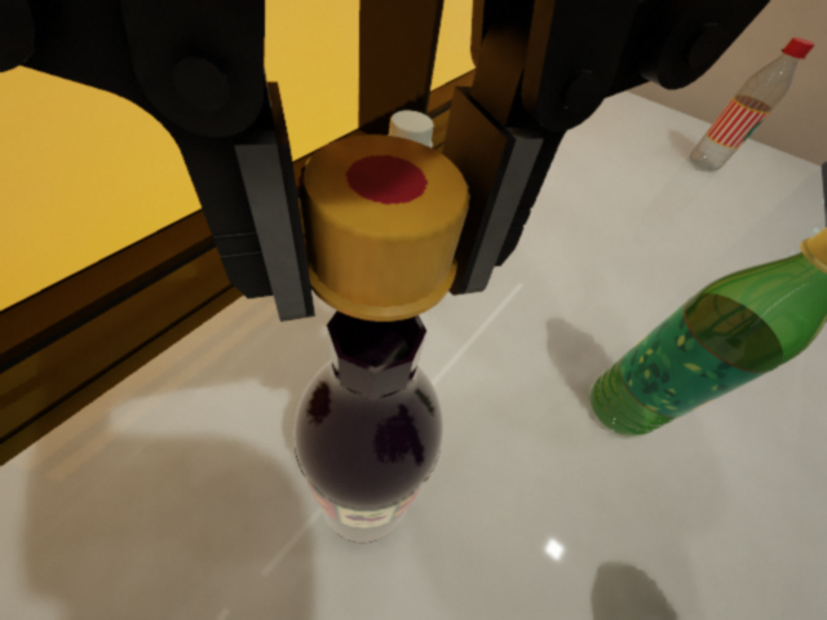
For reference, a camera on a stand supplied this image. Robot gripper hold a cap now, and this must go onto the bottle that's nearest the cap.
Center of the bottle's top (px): (377, 327)
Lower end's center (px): (380, 258)
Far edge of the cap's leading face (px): (385, 209)
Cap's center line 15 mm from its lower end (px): (385, 201)
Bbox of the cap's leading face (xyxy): [301, 209, 454, 321]
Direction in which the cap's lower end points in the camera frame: [-0.13, 0.59, 0.80]
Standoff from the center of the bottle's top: 23.3 mm
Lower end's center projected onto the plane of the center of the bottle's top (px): (375, 319)
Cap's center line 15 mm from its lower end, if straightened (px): (385, 201)
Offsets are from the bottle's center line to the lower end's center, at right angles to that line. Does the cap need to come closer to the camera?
Yes.
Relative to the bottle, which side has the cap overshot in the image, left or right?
Left
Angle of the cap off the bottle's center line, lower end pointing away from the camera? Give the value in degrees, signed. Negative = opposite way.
1
